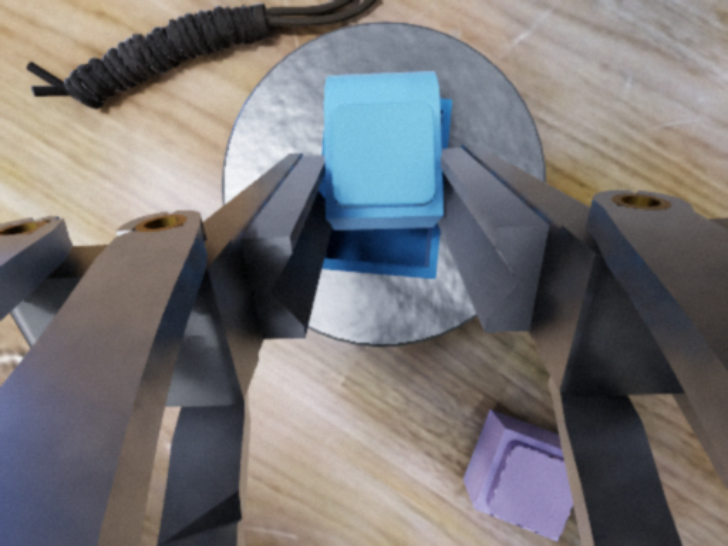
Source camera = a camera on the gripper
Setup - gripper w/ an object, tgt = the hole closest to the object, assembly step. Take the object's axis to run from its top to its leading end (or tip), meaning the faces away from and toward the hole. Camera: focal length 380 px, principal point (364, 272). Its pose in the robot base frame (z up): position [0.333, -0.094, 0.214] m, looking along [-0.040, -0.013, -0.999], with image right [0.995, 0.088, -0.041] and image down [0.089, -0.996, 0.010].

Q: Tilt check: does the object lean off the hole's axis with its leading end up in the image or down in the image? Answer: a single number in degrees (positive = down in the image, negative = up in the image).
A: 3
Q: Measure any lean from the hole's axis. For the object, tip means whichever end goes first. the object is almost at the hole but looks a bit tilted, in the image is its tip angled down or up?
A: its tip is angled down.
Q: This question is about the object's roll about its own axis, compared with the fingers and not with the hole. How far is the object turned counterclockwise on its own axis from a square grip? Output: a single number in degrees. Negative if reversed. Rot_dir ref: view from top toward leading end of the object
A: -1
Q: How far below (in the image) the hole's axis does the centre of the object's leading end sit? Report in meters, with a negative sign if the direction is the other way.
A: -0.008
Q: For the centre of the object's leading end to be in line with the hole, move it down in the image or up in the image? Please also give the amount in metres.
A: Down, 0.008 m
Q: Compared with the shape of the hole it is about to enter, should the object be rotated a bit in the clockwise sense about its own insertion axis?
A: Yes
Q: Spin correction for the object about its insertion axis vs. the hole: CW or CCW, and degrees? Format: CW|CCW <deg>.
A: CW 6
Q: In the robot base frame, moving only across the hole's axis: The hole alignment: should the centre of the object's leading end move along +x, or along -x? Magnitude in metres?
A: +x, 0.001 m
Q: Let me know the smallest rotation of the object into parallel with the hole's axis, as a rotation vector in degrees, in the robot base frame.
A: [3, 0, 0]
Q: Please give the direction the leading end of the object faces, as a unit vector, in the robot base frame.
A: [0.00, -0.06, -1.00]
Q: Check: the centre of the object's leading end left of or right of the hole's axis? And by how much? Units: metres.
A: 0.000 m
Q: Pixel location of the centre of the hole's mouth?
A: (381, 184)
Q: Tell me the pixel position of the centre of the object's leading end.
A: (381, 155)
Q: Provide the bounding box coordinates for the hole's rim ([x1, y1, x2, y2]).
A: [320, 102, 443, 267]
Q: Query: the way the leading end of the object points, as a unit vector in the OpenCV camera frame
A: [0.04, 0.05, 1.00]
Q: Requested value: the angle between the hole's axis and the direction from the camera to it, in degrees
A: 12°
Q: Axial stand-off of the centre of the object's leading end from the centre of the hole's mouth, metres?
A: Hard to tell from nearly end-on: about 0.000 to 0.014 m. A look from the side would help.
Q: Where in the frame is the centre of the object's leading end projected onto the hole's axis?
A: (381, 179)
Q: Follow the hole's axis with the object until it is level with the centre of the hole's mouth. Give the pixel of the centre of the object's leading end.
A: (381, 161)
